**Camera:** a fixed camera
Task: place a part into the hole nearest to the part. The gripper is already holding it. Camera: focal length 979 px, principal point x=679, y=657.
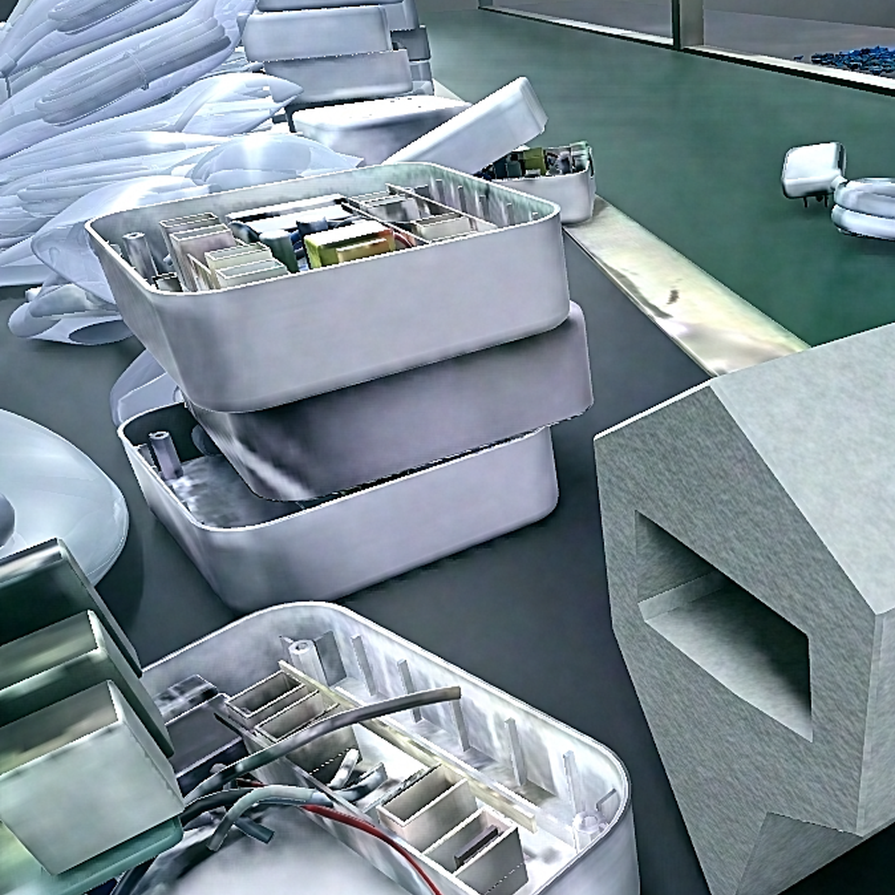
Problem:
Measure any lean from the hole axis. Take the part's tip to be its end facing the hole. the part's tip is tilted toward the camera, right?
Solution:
yes
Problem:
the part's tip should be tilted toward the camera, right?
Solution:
no
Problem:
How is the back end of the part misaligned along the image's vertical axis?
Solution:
Tilted down
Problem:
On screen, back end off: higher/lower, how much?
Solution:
Lower, 4°
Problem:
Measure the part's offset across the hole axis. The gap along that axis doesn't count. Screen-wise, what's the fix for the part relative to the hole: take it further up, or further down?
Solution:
Take it further down on the screen.
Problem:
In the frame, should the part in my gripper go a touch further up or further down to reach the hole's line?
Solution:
down
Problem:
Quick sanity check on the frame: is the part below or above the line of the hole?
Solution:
Above
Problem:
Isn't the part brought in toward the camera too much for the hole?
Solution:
Yes
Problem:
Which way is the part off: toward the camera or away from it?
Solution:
Toward the camera, 14 mm.
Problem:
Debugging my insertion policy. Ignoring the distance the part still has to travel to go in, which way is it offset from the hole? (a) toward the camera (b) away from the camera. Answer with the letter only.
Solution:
a
